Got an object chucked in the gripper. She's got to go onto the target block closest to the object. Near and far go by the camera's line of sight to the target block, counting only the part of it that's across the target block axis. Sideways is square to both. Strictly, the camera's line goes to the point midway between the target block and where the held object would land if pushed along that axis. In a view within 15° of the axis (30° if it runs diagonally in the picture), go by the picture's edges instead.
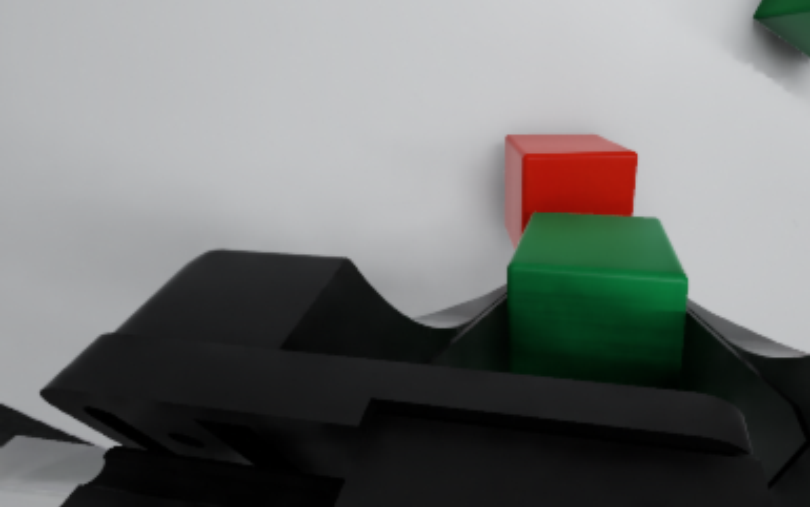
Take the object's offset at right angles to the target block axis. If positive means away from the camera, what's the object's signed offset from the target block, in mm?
+18.3 mm
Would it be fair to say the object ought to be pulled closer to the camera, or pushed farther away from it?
pulled
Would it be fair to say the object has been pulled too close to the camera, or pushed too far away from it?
pushed
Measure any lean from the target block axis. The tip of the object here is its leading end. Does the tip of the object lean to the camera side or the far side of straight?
It leans to the far side, by 15°.
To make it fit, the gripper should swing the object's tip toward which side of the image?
Left
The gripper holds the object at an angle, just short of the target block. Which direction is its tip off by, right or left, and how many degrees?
Right, 15 degrees
